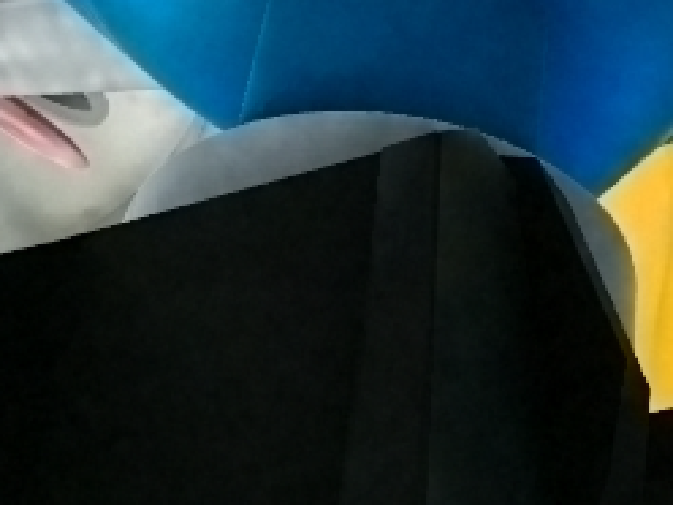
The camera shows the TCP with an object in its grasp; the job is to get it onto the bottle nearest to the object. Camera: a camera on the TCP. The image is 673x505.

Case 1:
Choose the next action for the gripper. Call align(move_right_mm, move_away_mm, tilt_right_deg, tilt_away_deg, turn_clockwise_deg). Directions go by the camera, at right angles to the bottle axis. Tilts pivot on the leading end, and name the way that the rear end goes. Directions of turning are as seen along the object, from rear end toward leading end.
align(-0.4, 0.0, -1, -11, 0)
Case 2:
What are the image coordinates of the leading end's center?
[379, 262]
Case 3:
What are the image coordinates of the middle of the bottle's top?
[381, 187]
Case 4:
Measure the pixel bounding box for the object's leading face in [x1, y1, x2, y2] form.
[122, 104, 636, 398]
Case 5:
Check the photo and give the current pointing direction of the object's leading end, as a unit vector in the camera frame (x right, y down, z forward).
[0.07, -0.72, 0.69]
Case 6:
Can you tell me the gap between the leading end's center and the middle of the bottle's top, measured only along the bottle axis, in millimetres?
5 mm
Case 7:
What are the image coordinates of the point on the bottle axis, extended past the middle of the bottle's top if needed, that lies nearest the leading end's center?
[370, 261]
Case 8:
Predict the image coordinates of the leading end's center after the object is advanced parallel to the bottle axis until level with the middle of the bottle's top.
[389, 188]
